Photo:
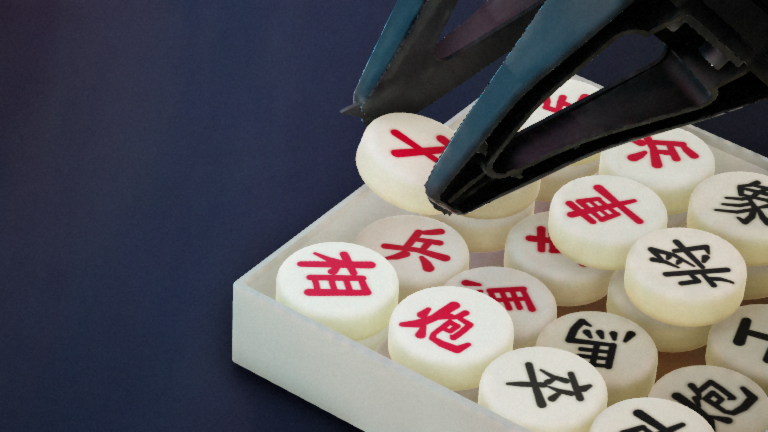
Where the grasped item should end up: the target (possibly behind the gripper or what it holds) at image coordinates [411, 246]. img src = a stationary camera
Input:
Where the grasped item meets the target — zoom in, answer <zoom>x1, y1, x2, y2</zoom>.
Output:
<zoom>270, 110, 530, 370</zoom>
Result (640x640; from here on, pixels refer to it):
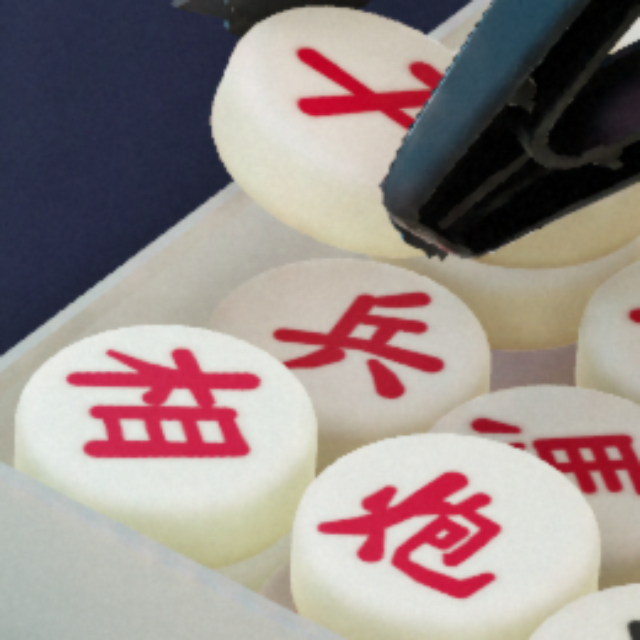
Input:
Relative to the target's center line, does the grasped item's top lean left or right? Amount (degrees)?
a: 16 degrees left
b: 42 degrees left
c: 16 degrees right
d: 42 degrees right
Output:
c
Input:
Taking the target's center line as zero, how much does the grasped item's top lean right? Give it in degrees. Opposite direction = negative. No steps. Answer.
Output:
16
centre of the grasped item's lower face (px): (344, 169)
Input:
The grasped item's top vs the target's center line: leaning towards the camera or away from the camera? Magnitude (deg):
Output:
0 degrees
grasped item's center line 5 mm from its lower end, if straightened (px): (347, 124)
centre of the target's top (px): (347, 336)
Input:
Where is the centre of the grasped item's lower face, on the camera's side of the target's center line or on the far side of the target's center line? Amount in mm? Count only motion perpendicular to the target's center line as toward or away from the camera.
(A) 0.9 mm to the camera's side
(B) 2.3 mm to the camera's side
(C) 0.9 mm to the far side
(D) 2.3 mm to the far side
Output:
D
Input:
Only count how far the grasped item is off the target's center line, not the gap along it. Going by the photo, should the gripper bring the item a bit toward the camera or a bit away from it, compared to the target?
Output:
A bit toward the camera, 2.3 mm.
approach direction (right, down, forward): [-0.04, 0.80, 0.60]
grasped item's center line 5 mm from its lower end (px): (362, 127)
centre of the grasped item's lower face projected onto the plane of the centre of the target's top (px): (335, 320)
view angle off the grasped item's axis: 55 degrees
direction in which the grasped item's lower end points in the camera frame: [-0.32, 0.74, 0.58]
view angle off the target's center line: 53 degrees
